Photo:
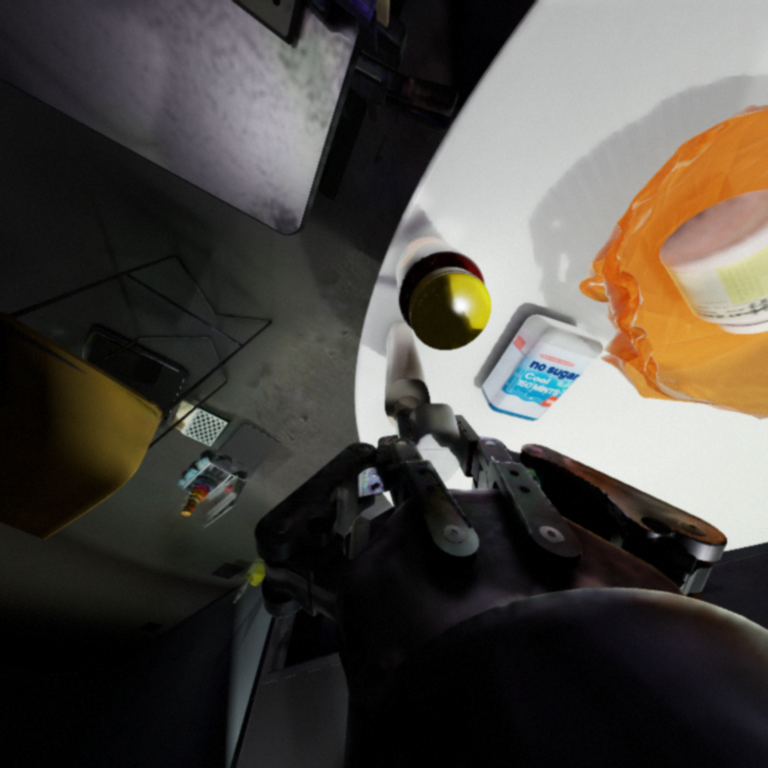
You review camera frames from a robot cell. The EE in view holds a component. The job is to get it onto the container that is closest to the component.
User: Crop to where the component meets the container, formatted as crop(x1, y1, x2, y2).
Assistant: crop(360, 360, 480, 480)
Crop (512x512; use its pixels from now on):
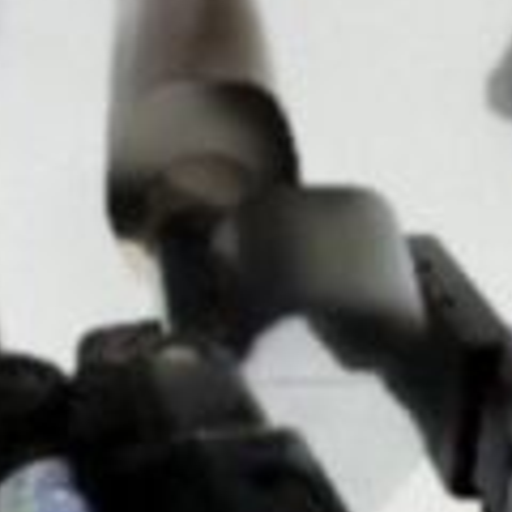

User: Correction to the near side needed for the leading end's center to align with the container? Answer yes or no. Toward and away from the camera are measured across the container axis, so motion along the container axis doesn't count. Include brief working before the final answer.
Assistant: Leading end at (299, 300), container at (209, 249)
Gap along the axis ≈ 9.8 mm
Pushed straight on, it lands at (290, 254)
Its miss has a component of 15.1 px to the far side
Scale that way ≈ 4.74 px/mm
Offset = 15.1 / 4.74 = 3.2 mm
So: Yes

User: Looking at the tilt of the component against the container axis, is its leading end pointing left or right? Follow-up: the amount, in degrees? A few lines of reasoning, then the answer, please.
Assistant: Leading end at (299, 300)
20 mm back along its center line: (323, 413)
If it were straight, that would be at (319, 411)
The difference has a component of 3.2 px right
At about 7.67 px/mm, that's 3.2 / 7.67 = 0.4 mm
Its back end leans asin(0.4 / 20) = 1° that way, so its leading end points left
So: Left, 1 degree
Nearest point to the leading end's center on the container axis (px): (214, 295)
